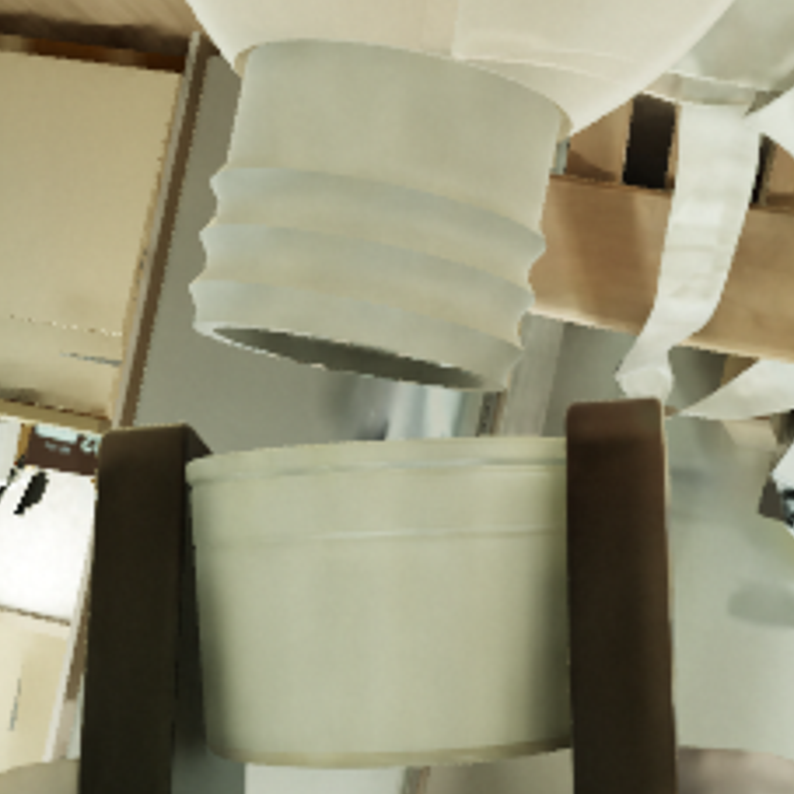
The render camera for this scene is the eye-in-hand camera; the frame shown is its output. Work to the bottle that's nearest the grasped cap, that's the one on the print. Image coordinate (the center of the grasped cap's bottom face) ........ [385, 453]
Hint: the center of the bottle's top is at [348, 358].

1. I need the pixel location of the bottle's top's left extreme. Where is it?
[192, 327]
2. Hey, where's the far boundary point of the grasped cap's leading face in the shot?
[381, 465]
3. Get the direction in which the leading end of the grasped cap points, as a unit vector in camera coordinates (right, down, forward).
[-0.05, -1.00, 0.03]
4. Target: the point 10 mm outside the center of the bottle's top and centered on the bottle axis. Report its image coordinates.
[322, 483]
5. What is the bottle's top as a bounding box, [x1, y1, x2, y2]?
[193, 321, 506, 392]
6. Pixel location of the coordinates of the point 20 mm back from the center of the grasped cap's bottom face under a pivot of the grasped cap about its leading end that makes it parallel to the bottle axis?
[335, 698]
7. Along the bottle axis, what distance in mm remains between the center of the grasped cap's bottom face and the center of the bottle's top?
6.6 mm
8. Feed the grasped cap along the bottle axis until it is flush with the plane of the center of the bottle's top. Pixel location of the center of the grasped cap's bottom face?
[402, 372]
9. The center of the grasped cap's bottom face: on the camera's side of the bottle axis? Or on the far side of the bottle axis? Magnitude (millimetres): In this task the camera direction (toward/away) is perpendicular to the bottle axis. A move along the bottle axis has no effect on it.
Can't tell exactly from this view: somewhere between 1.0 mm to the camera's side and 11.0 mm to the far side. I'd look again from closer, or from another side.
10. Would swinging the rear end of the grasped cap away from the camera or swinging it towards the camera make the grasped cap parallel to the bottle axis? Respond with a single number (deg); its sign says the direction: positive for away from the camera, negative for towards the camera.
1
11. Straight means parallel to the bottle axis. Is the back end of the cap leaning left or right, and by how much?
Right, 14°
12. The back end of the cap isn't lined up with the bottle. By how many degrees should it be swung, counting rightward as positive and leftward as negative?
-14°
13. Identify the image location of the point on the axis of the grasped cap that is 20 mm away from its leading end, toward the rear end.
[397, 703]
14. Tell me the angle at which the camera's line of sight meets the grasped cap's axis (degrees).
86°
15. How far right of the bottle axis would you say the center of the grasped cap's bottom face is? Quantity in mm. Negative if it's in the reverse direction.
4.4
